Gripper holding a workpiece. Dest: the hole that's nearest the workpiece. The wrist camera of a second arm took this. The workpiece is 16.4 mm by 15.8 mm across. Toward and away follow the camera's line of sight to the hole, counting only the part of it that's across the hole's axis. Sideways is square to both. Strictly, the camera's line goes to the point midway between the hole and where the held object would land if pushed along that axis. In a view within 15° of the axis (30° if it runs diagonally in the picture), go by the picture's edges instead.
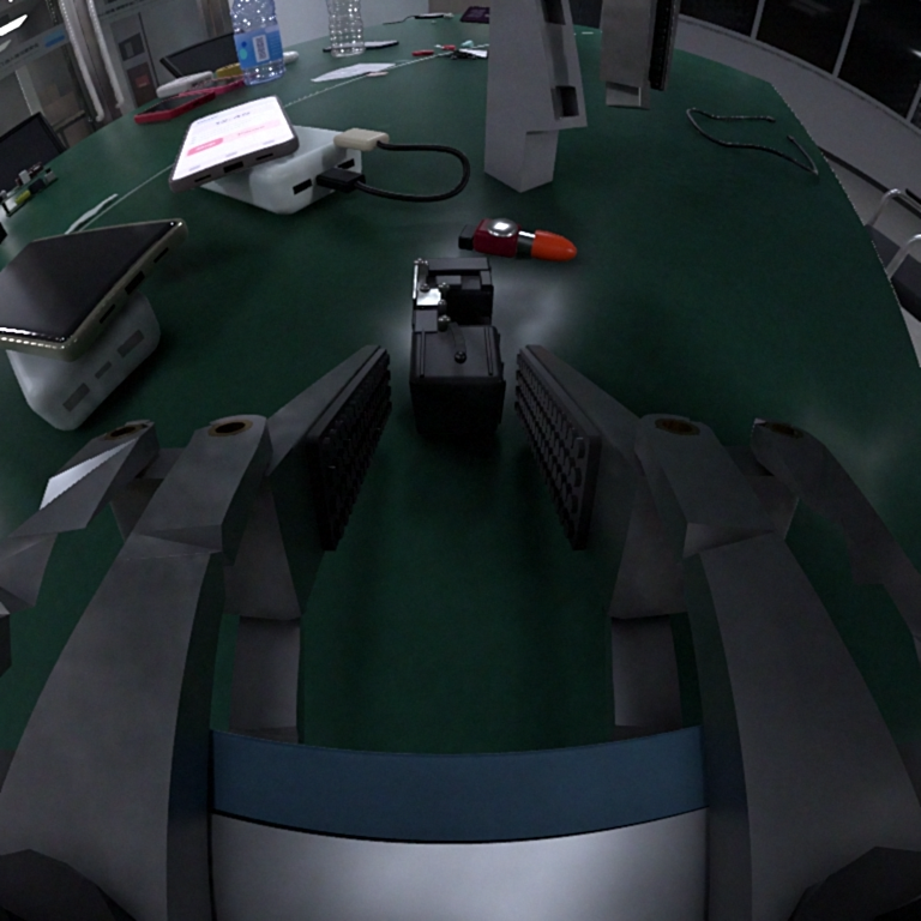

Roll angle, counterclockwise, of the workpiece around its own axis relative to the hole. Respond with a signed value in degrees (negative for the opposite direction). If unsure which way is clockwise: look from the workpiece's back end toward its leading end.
-5.2

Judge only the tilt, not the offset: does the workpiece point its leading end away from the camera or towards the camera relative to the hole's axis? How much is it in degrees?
Towards, 4.7 deg

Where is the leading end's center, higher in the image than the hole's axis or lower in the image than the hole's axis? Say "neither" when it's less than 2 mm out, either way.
Higher

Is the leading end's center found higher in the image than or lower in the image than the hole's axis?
Higher

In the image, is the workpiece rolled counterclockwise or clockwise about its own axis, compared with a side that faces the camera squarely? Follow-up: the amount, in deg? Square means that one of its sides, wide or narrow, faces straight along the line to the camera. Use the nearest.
Clockwise, 5.7 deg

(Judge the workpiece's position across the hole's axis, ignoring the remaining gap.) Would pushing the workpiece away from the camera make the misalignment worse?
No

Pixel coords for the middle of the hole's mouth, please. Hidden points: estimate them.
[567, 101]

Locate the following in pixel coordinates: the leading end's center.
[612, 92]

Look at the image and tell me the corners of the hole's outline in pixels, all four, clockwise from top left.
[555, 85], [575, 85], [579, 116], [559, 118]

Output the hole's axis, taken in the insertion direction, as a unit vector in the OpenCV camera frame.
[-0.68, -0.41, 0.61]

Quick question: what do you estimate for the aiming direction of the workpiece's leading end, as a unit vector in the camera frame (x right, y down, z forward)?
[-0.74, -0.40, 0.54]

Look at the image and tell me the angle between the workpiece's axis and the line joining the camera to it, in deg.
66.0 deg

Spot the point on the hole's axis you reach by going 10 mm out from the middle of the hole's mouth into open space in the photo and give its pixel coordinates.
[583, 100]

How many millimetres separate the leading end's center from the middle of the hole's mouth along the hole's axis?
30.0 mm

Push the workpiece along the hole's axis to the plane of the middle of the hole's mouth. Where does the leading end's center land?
[561, 95]
